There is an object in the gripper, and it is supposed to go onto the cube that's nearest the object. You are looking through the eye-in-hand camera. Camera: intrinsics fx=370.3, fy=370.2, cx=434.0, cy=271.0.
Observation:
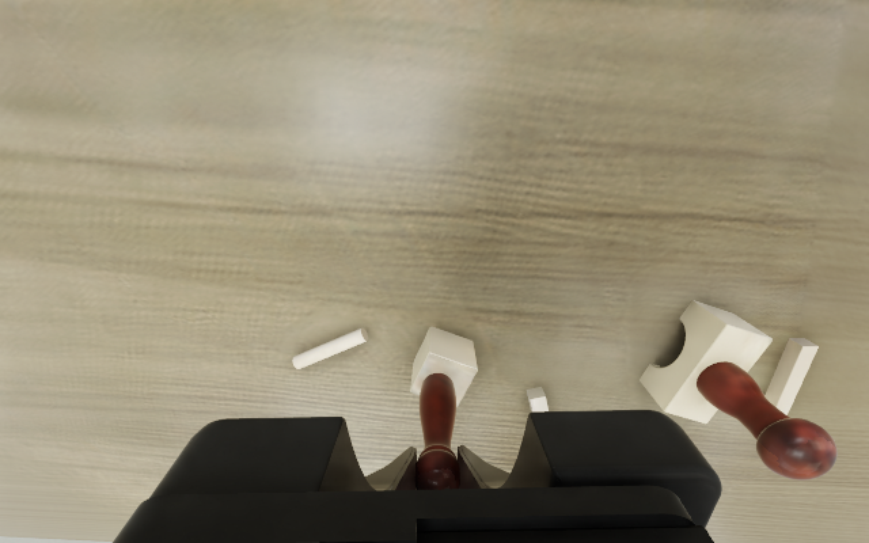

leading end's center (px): [437, 386]
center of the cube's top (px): [443, 382]
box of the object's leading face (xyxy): [421, 372, 454, 401]
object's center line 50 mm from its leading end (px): [438, 451]
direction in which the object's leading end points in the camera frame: [0.00, -0.23, 0.97]
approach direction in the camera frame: [0.00, -0.38, 0.93]
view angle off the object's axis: 31 degrees
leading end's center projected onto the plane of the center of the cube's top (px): [437, 383]
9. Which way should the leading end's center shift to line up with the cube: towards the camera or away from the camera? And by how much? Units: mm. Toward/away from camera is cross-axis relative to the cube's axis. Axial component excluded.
towards, 0.5 mm
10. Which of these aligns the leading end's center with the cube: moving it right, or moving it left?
right
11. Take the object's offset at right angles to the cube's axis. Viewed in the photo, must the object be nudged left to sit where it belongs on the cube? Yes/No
No
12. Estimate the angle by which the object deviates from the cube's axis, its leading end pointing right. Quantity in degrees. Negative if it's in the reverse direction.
0
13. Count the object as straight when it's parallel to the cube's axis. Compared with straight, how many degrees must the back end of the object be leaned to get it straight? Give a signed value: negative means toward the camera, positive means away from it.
+9°
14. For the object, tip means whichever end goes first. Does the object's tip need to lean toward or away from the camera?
It needs to lean toward the camera.
